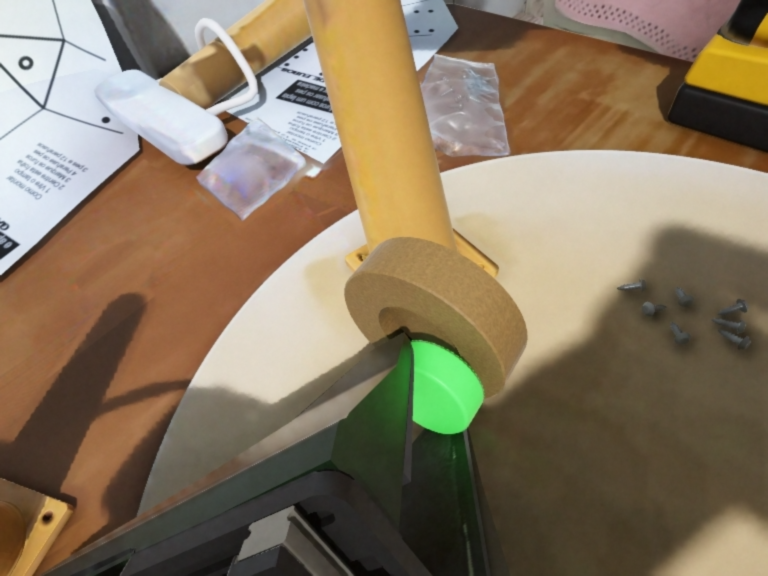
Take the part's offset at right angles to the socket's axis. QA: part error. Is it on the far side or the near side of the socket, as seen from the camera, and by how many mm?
Near side, 3 mm

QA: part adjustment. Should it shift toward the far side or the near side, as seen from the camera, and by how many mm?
Far side, 3 mm

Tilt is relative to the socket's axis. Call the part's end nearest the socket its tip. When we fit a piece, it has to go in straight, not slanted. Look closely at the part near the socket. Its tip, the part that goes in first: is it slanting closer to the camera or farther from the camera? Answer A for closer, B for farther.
B

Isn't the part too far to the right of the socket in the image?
Yes

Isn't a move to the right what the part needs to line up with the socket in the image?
No

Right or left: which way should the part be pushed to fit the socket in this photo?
It should be pushed to the left.
